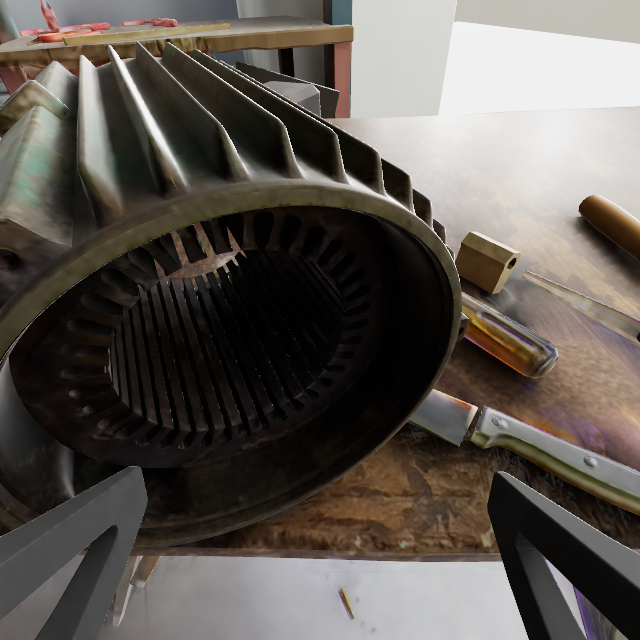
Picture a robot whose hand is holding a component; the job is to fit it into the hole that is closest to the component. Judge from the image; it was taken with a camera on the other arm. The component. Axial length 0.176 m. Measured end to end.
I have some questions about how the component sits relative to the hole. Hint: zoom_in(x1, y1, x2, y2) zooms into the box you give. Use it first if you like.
zoom_in(470, 230, 580, 340)
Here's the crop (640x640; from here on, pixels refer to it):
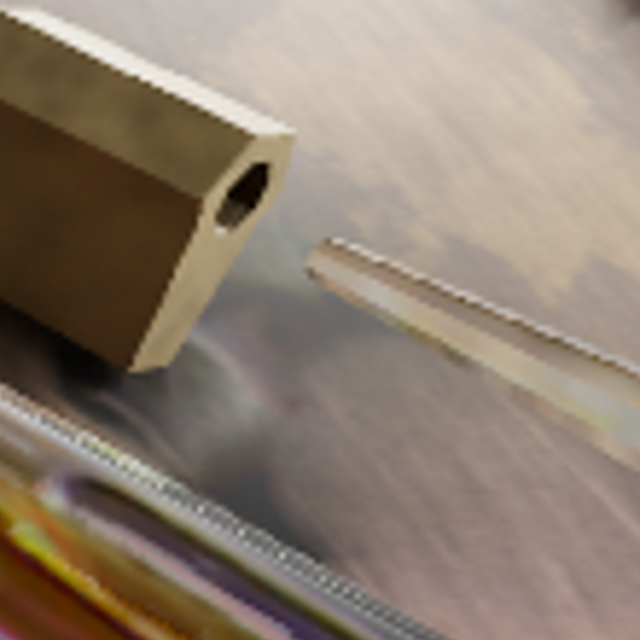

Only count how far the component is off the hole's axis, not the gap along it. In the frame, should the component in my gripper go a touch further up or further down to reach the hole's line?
up

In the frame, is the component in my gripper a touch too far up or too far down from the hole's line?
down

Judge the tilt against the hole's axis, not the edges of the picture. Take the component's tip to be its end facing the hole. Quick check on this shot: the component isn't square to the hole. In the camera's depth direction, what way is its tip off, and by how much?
Away from the camera, 13°

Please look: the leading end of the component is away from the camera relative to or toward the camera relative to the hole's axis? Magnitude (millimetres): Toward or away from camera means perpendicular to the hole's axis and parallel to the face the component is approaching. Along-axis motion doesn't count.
Toward, 9 mm

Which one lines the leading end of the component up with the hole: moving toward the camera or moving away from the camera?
Away
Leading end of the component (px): [322, 257]
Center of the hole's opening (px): [242, 198]
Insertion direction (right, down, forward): [-0.56, -0.54, 0.63]
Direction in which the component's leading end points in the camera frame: [-0.38, -0.51, 0.77]
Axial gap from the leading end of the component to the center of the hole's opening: 17 mm
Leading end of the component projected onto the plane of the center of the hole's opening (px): [210, 200]
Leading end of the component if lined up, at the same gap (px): [354, 254]
